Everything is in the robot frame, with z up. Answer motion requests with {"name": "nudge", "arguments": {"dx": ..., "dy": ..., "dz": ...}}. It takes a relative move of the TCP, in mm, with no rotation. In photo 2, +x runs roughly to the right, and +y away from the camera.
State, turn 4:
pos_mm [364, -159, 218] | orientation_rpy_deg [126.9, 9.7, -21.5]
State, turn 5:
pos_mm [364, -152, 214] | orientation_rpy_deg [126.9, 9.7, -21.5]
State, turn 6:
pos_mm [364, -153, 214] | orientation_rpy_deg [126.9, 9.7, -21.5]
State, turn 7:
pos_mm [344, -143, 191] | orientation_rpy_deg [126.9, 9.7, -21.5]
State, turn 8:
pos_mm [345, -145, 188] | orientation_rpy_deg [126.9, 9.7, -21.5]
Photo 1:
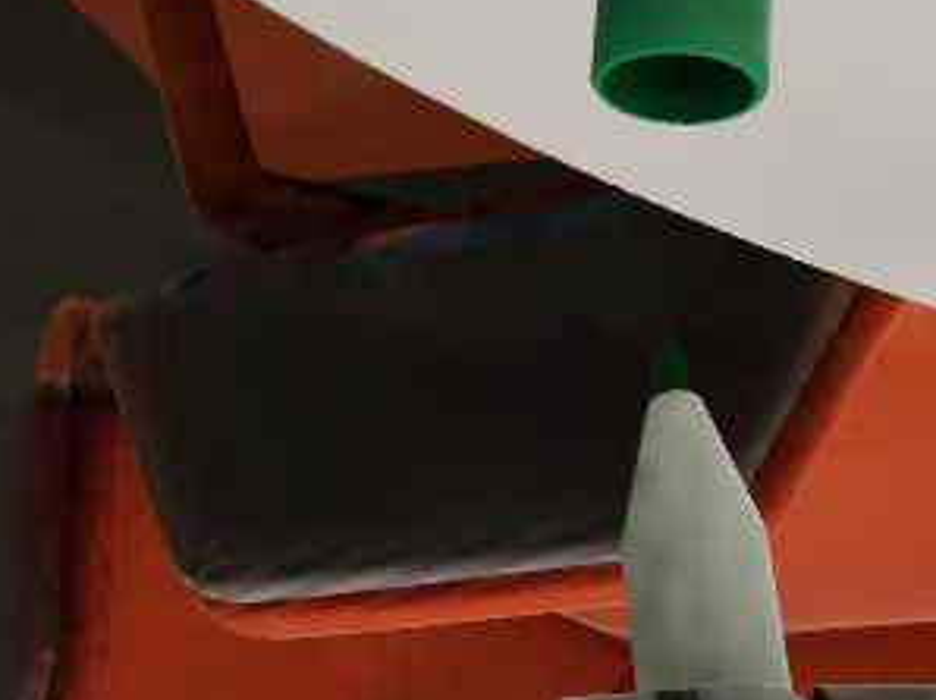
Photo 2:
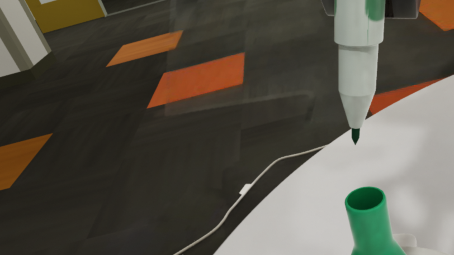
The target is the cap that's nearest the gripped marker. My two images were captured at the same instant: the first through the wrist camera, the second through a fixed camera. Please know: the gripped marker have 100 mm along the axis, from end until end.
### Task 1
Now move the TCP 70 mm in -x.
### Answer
{"name": "nudge", "arguments": {"dx": -70, "dy": 0, "dz": 0}}
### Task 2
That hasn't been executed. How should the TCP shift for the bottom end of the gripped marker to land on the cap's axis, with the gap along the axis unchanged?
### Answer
{"name": "nudge", "arguments": {"dx": 0, "dy": 0, "dz": 0}}
